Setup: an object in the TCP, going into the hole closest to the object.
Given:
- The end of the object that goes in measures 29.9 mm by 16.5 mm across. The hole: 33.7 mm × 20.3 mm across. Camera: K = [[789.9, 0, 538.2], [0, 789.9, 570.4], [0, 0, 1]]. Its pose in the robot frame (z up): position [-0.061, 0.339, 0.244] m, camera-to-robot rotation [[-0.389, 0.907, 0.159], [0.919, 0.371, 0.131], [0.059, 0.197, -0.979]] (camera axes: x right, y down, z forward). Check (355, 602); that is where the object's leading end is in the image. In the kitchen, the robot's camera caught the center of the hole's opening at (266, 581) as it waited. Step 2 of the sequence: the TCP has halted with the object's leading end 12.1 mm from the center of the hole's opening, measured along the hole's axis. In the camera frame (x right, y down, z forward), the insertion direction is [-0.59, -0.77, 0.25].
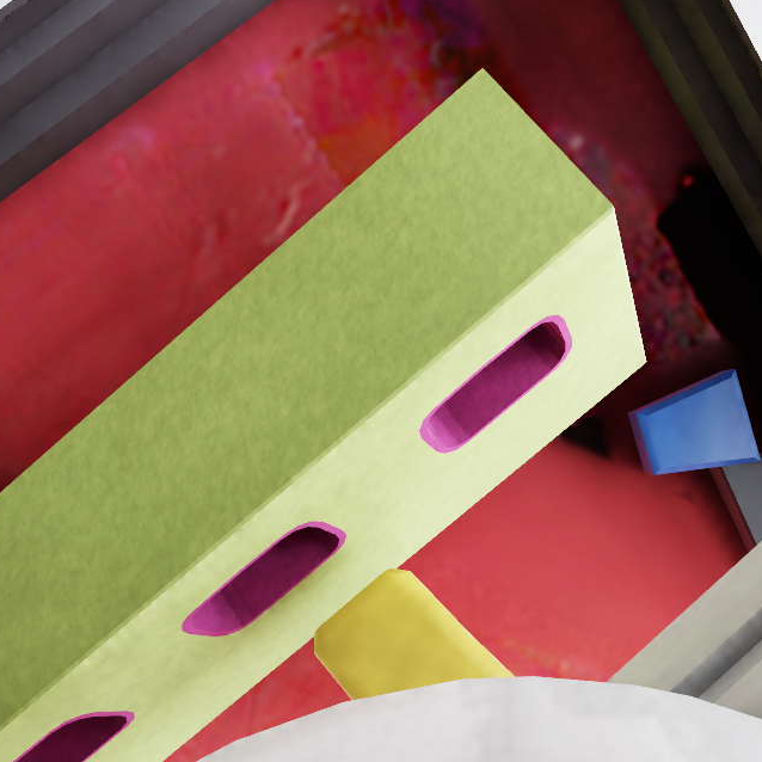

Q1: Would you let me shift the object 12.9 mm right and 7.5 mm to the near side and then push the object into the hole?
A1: Not yet. That move goes the wrong way. Swing the object's back end 6.5° left and 6.9° to the near side, pivoting on its leading end. Turn it 13.4° counterclockwise, as seen from its back end. Move the object 12.9 mm left and 7.5 mm to the near side. Then push it straight in.
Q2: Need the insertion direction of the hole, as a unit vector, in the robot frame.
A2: [-0.42, -0.80, -0.43]
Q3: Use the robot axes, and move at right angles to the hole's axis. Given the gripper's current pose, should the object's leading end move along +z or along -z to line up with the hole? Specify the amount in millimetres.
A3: +z, 10.3 mm
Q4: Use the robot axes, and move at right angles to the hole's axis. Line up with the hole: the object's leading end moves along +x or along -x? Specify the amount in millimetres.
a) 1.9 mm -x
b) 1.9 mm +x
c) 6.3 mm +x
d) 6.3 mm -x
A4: c
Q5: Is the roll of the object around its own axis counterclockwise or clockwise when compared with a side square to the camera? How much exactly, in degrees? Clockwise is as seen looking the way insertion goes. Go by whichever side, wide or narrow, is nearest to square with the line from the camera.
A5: Counterclockwise, 1.9°
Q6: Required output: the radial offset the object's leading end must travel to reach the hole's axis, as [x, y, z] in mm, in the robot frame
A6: [6.3, -8.9, 10.3]
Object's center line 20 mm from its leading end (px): (414, 670)
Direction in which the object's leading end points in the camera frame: [-0.67, -0.73, 0.11]
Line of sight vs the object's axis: 76.9°
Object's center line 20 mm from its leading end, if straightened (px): (405, 674)
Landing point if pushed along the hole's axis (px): (326, 560)
